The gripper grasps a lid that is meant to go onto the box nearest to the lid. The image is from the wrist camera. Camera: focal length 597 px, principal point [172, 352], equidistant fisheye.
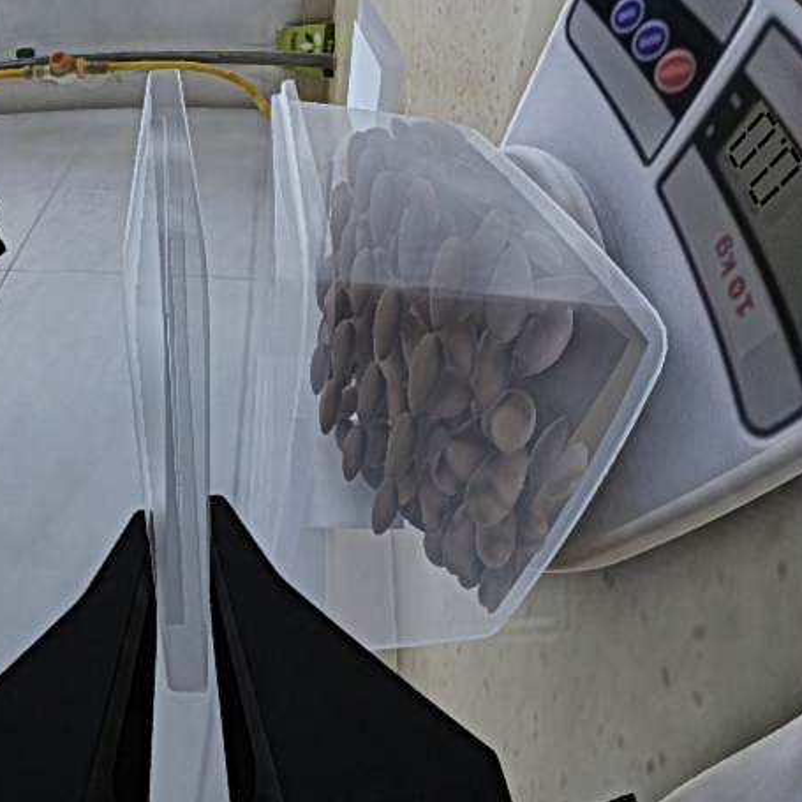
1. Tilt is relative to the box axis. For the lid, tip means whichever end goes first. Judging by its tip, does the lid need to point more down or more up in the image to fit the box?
down
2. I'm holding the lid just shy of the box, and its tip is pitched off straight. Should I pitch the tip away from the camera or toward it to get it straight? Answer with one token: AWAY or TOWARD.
TOWARD
